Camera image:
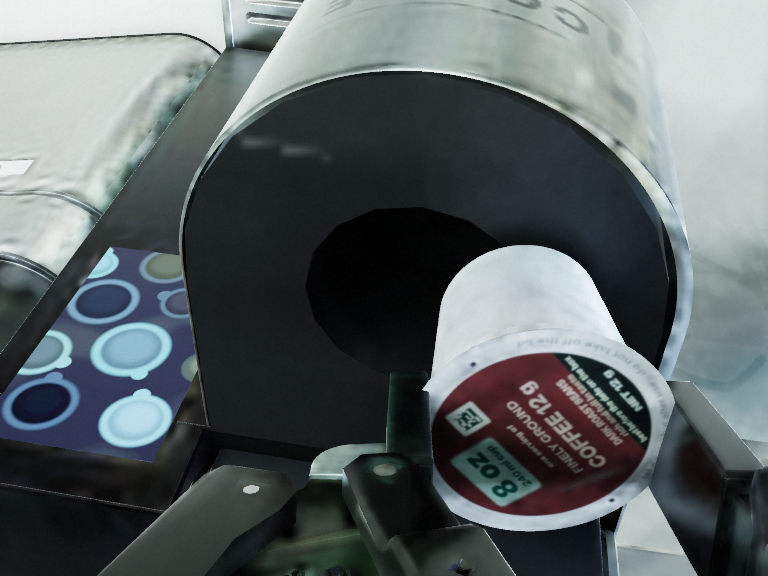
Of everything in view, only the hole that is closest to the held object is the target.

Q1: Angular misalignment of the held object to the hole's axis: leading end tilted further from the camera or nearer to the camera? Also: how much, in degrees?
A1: Further, 8.0°
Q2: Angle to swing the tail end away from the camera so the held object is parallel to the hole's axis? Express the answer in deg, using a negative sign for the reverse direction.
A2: 8.0
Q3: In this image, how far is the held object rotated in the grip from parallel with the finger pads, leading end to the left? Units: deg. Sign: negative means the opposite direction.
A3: -1.0
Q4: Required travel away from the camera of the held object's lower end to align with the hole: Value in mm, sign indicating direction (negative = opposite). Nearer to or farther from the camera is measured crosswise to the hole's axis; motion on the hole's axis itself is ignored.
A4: 7
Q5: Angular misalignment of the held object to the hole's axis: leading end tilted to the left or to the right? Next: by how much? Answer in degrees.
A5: Left, 7.0°
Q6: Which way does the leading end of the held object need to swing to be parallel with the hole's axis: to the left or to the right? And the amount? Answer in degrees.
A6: Right, 7.0°
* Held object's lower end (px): [517, 308]
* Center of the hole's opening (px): [416, 300]
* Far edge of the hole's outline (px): [408, 379]
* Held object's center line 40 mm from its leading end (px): [536, 422]
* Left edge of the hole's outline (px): [305, 283]
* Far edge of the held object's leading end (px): [507, 368]
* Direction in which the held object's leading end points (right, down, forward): [0.04, -0.53, 0.84]
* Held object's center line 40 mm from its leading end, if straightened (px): [507, 439]
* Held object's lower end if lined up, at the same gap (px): [413, 315]
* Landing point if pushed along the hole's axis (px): [518, 292]
